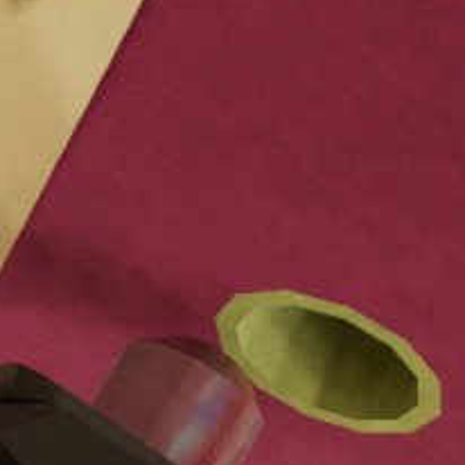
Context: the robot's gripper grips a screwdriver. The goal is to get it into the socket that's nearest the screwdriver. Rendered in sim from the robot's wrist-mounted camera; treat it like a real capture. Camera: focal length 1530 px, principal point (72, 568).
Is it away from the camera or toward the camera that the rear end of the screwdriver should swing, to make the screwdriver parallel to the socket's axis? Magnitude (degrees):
Toward, 8 degrees
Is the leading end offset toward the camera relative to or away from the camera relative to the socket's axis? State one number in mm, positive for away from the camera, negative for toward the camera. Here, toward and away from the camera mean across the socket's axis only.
-1.8
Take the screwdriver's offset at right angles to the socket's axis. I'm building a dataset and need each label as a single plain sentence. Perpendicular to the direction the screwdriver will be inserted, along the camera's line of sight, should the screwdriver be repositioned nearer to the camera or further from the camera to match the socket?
It should be repositioned further from the camera.
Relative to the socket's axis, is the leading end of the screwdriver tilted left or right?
Right
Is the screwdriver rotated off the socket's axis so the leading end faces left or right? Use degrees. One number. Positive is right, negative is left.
5
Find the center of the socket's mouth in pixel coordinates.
(326, 365)
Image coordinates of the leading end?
(208, 360)
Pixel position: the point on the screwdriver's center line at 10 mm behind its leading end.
(170, 424)
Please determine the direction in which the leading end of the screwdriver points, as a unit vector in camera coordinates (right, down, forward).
[0.51, -0.85, 0.15]
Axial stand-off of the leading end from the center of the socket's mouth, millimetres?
7.4 mm
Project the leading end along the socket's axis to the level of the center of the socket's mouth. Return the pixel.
(231, 313)
